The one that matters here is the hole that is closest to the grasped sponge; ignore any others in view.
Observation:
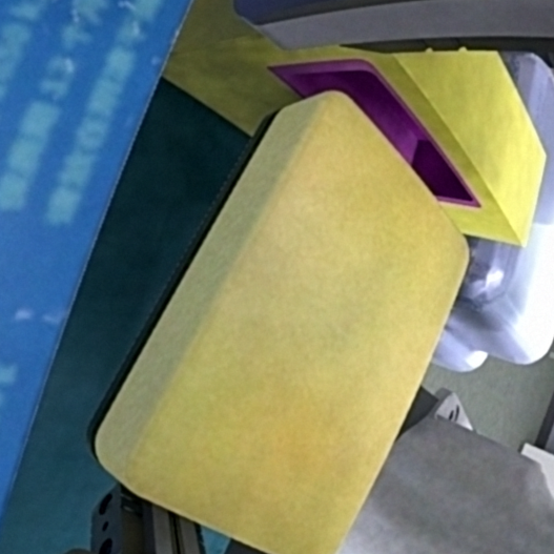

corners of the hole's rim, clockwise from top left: (280, 75), (370, 69), (475, 202), (403, 191)
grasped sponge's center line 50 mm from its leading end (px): (315, 316)
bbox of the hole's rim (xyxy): [280, 69, 475, 202]
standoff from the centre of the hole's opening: 11.3 mm
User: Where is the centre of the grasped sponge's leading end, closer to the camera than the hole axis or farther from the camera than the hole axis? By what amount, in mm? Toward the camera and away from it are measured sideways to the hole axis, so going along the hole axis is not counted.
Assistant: farther, 0.1 mm
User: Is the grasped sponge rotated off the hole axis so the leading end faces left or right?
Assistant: right
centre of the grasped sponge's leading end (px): (382, 175)
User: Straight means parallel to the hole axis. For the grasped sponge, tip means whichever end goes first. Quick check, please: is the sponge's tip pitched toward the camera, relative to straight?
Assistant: No
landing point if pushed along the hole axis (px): (391, 142)
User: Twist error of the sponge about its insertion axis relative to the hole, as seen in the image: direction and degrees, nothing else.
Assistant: counterclockwise 14°
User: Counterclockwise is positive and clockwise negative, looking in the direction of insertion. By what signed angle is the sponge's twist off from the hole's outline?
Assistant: +14°
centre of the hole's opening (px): (391, 142)
